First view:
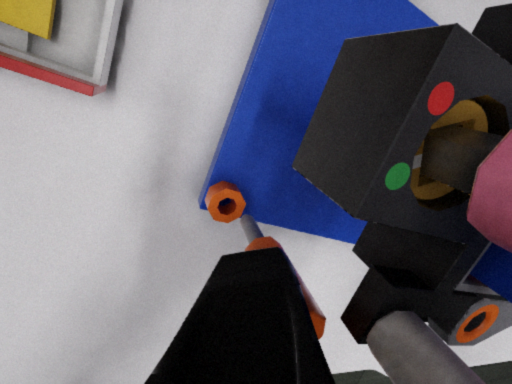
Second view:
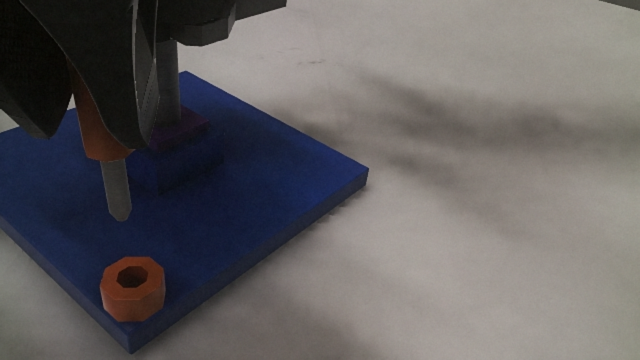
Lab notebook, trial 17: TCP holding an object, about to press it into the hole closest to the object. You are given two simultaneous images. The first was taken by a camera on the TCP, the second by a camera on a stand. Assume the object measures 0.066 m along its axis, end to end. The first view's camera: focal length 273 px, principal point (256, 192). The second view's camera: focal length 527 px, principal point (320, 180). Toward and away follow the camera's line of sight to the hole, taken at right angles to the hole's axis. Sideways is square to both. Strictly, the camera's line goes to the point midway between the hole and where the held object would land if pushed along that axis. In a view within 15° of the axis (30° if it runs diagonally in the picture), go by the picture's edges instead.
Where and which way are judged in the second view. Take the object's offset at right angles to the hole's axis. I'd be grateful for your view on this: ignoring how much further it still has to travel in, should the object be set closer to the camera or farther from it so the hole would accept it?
closer

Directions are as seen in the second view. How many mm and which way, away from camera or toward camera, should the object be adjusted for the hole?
6.3 mm toward the camera.

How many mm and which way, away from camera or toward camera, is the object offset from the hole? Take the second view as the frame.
6.3 mm away from the camera.

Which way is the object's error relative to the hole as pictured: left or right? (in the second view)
Left
